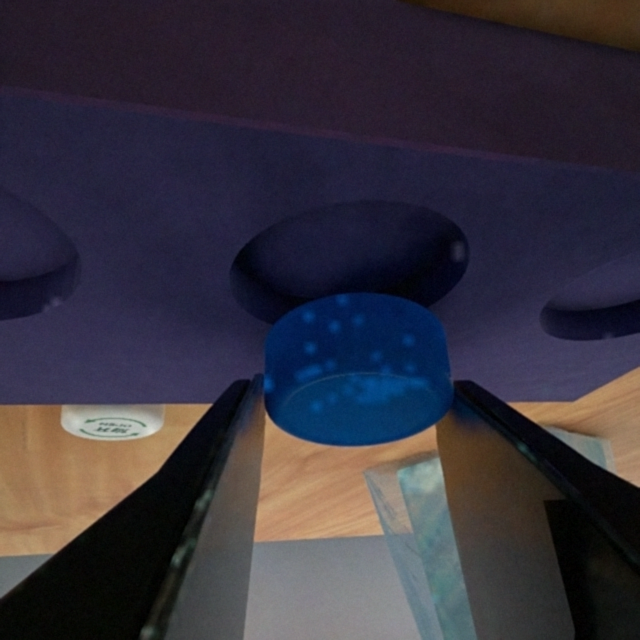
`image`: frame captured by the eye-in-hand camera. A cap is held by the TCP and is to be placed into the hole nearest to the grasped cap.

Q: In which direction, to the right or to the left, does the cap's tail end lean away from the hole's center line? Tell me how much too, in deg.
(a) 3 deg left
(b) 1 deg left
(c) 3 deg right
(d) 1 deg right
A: a
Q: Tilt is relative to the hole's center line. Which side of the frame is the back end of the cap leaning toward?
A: Left
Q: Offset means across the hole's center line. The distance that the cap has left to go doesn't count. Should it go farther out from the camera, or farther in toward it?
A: Farther in toward the camera, 13.7 mm.
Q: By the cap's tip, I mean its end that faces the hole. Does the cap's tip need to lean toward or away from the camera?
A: It needs to lean toward the camera.
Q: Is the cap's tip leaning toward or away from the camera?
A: It's leaning away from the camera.
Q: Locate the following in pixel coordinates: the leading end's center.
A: (354,348)
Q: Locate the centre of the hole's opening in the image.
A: (349,278)
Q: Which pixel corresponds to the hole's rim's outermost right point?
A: (469,261)
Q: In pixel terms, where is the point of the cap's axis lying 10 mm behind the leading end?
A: (358,401)
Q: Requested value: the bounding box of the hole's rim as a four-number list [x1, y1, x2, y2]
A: [229, 200, 470, 332]
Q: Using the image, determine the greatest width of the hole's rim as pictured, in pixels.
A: 243 px
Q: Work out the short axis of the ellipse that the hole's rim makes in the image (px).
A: 128 px
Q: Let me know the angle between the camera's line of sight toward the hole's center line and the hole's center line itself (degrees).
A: 59 deg
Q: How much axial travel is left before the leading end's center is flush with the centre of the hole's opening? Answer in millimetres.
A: 5.5 mm
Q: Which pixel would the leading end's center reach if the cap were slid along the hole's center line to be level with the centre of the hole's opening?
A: (350,320)
